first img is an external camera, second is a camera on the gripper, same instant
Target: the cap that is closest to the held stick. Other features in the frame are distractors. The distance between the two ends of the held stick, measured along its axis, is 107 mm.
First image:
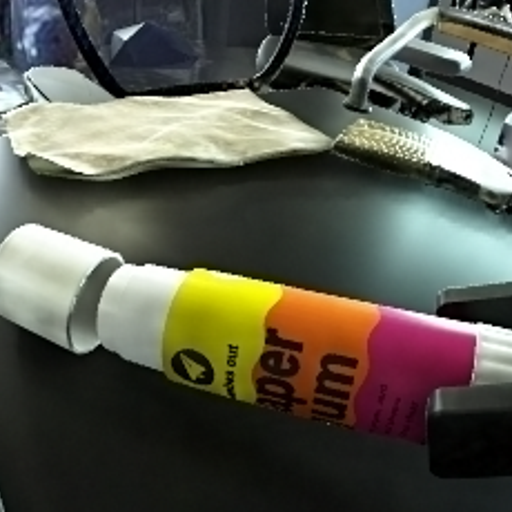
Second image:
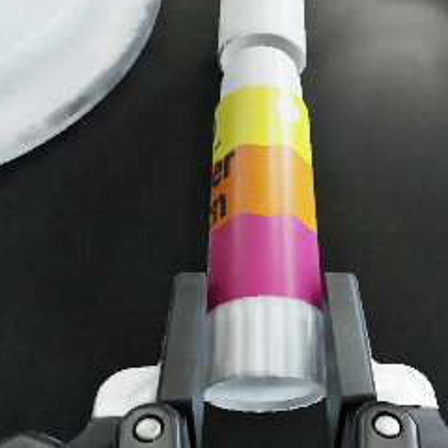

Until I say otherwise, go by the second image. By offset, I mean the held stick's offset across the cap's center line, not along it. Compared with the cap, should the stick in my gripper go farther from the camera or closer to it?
It should go farther from the camera.
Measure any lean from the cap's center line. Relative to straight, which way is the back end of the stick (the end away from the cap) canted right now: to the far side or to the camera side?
Camera side
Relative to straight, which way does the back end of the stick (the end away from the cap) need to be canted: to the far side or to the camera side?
Far side
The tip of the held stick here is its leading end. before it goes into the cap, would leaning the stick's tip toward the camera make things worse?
no
